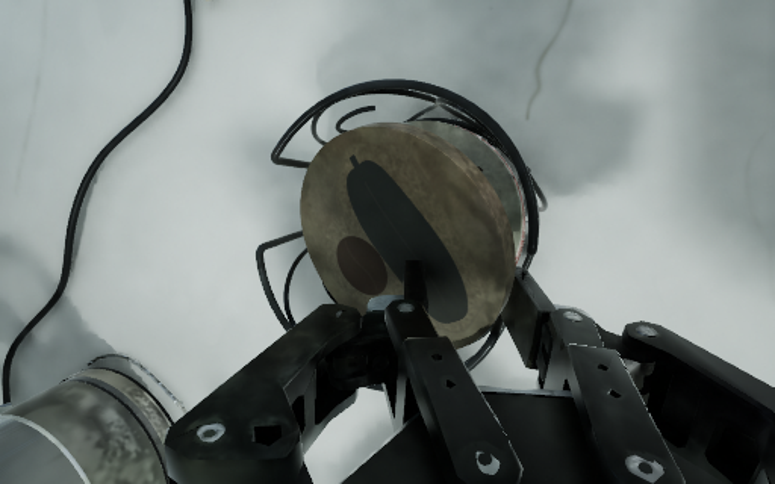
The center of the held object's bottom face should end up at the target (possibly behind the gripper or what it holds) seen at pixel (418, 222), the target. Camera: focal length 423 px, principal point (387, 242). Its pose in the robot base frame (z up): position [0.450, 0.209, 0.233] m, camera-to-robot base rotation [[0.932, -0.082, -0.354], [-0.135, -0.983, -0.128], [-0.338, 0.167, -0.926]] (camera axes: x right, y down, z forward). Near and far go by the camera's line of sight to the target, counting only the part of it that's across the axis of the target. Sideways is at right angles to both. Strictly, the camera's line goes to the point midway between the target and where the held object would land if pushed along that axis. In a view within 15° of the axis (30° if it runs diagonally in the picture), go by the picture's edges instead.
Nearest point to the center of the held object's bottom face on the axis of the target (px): (395, 232)
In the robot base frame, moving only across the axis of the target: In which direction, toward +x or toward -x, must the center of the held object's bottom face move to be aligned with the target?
-x
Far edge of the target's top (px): (339, 261)
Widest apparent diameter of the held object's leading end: 238 px
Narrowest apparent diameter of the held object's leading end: 180 px
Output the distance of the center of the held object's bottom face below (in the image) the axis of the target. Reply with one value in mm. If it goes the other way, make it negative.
4.2
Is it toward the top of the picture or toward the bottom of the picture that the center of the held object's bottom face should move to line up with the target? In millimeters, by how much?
Up, 4.2 mm
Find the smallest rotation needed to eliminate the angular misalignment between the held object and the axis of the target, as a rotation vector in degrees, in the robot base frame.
[-13, 18, 0]
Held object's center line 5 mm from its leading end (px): (394, 246)
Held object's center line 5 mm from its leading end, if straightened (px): (397, 243)
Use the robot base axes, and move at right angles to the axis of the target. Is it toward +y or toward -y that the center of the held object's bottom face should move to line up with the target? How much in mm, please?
+y, 3.7 mm
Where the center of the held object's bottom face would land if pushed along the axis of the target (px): (422, 229)
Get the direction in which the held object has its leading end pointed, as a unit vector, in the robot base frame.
[0.30, 0.23, -0.93]
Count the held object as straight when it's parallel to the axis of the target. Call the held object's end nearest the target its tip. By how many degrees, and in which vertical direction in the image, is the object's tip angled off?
6° up
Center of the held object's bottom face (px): (400, 241)
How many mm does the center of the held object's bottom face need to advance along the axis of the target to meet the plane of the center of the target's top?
Can't tell exactly at this size: roughly 21 to 43 mm. A closer look would help.
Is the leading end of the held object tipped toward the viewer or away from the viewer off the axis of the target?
Toward
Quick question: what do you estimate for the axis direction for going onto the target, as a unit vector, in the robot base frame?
[0.00, 0.00, -1.00]
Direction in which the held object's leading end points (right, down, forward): [0.56, -0.40, 0.72]
